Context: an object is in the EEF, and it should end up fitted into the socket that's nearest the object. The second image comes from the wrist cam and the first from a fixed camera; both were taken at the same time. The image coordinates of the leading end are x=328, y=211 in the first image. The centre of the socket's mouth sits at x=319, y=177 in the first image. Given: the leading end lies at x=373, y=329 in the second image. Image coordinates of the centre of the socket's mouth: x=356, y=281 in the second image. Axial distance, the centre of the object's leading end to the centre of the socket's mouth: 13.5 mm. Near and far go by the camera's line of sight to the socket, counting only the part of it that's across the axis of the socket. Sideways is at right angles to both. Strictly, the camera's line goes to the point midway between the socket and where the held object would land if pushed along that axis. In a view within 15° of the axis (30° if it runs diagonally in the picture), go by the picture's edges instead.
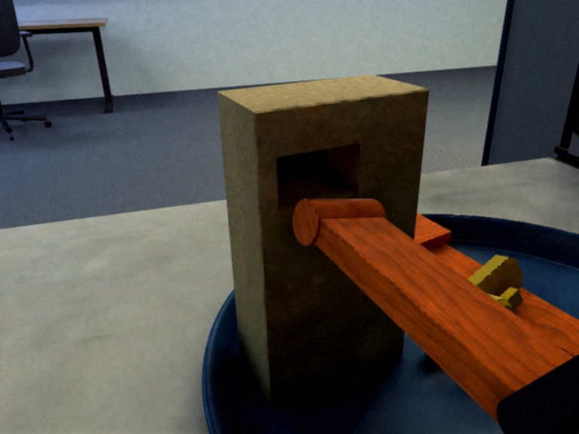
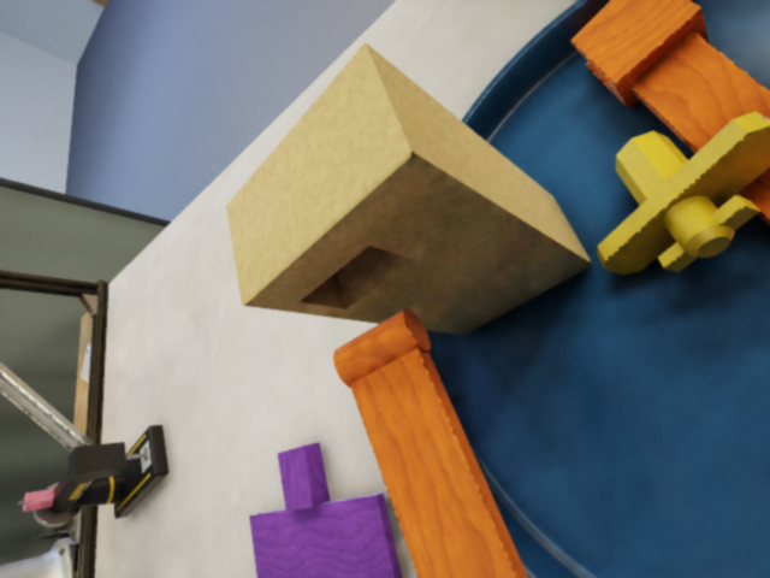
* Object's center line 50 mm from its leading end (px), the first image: x=436, y=302
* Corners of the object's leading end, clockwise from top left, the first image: x=296, y=199, x=363, y=199, x=356, y=222, x=290, y=224
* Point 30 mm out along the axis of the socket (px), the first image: x=368, y=210
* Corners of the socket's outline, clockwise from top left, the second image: x=299, y=301, x=369, y=245, x=414, y=260, x=346, y=309
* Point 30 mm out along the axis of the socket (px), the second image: x=384, y=375
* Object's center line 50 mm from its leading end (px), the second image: x=441, y=499
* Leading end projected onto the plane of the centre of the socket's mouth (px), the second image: x=361, y=290
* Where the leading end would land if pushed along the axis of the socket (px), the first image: x=308, y=196
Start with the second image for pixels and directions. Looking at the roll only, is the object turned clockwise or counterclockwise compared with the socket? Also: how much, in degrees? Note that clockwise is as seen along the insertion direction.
Clockwise, 13°
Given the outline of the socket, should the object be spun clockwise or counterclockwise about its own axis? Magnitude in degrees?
Counterclockwise, 13°
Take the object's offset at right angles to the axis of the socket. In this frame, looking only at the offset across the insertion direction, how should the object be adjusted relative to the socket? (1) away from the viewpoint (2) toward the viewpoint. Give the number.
2
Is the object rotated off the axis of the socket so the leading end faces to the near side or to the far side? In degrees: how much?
Near side, 2°
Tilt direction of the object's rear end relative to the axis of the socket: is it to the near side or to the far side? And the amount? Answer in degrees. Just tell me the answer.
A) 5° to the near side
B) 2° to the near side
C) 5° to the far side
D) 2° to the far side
D
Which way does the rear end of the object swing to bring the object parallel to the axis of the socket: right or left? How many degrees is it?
Left, 5°
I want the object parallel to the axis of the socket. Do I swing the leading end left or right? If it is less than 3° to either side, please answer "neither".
Right
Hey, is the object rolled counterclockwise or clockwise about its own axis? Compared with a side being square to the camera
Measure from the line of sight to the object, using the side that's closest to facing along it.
Counterclockwise
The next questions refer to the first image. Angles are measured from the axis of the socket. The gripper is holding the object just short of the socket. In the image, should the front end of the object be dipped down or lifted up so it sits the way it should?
down
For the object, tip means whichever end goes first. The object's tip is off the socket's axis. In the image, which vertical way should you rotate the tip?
Down
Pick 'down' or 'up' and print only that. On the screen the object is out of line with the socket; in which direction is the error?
down
